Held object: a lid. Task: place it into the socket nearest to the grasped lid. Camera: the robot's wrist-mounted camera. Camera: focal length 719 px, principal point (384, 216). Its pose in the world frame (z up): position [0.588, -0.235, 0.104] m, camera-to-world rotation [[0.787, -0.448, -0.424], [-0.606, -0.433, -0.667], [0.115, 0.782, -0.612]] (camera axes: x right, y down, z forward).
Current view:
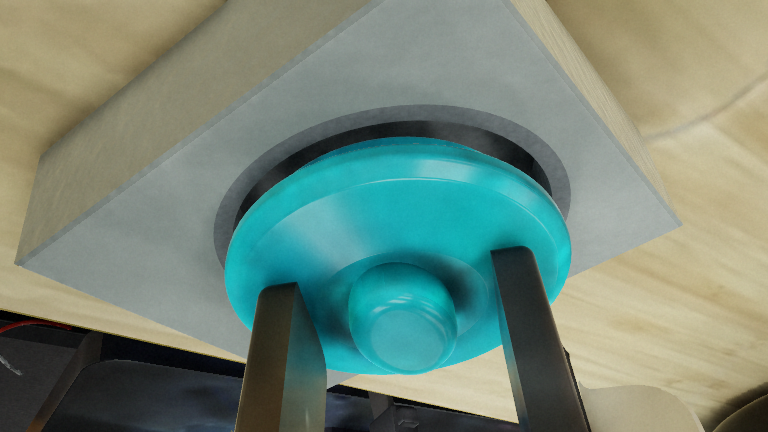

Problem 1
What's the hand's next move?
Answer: Swing the lid's tail end 2 degrees right and 5 degrees farther from the camera, pivoting on its leading end. Shift the lid 3.8 mm farther from the camera. Then slide it straight in.
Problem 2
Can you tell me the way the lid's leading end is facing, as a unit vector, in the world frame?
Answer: [-0.02, -0.10, -0.99]
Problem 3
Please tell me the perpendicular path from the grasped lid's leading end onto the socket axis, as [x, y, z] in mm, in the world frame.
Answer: [-1.9, -3.3, 0.0]
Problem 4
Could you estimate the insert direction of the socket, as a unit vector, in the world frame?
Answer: [0.00, 0.00, -1.00]
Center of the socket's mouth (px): (394, 235)
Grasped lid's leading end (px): (393, 237)
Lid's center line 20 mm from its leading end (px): (403, 333)
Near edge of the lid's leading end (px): (378, 133)
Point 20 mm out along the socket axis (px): (409, 331)
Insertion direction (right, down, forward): [-0.12, -0.78, 0.61]
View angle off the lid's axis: 49 degrees
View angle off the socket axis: 54 degrees
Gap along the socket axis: 3.3 mm
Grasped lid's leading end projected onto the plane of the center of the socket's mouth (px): (391, 222)
